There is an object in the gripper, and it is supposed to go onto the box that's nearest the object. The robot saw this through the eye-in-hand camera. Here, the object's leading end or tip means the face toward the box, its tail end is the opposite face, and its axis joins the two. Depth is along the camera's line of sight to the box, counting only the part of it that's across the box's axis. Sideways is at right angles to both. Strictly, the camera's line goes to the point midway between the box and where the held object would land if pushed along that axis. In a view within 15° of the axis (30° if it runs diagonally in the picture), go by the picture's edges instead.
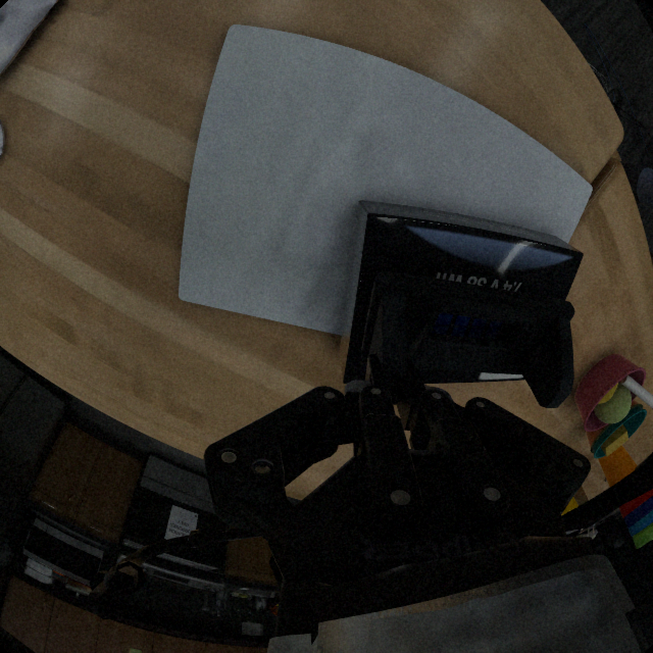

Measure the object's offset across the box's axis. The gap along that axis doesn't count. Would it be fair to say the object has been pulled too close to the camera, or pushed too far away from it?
pulled
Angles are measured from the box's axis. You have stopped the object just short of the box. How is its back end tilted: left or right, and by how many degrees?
Left, 13°
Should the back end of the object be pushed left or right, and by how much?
Right, 13°
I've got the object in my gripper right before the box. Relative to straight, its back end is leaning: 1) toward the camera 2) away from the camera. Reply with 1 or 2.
2
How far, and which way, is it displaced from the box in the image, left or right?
4.4 mm left
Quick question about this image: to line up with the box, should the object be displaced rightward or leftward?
It should be displaced rightward.
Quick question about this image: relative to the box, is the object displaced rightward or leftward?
It's displaced leftward.
